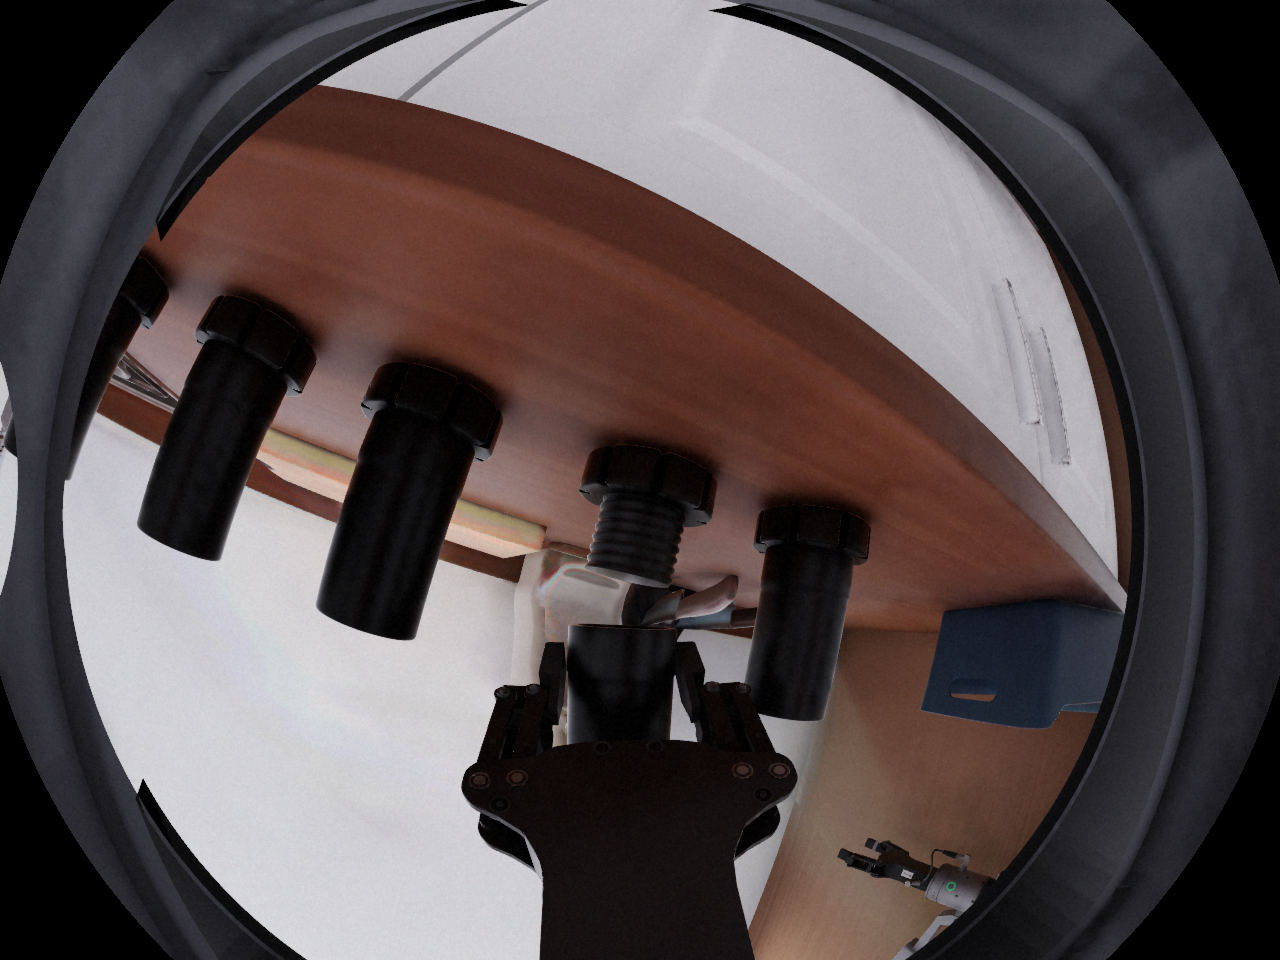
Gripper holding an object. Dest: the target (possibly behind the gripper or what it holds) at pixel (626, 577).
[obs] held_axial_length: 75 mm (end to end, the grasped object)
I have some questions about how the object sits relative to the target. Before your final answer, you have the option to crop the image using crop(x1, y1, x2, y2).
crop(460, 520, 740, 800)
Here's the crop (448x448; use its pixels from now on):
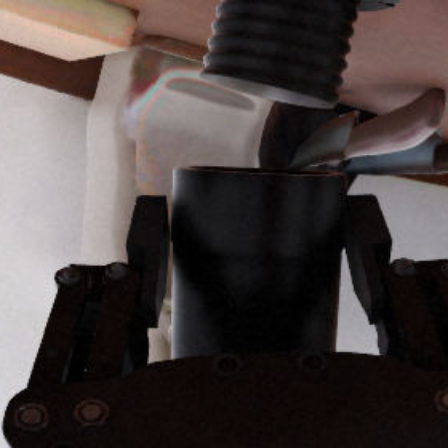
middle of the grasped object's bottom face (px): [260, 170]
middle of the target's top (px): [266, 92]
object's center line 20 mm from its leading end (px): [257, 249]
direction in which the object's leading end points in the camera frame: [0.04, -0.96, 0.28]
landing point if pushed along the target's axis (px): [278, 96]
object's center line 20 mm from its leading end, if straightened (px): [242, 247]

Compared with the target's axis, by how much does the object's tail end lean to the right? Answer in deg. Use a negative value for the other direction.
+11

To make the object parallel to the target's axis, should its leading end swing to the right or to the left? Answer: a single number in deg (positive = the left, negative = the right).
-11

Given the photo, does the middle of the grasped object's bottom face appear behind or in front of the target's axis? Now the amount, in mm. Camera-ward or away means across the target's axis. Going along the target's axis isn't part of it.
Can't tell exactly from this view: probably between 1.0 mm in front and 17.0 mm behind. A closer look or another angle would help.

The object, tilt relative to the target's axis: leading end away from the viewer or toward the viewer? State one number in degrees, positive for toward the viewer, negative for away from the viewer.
+1

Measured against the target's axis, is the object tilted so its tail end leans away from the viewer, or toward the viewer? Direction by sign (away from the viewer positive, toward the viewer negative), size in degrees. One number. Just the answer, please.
+1
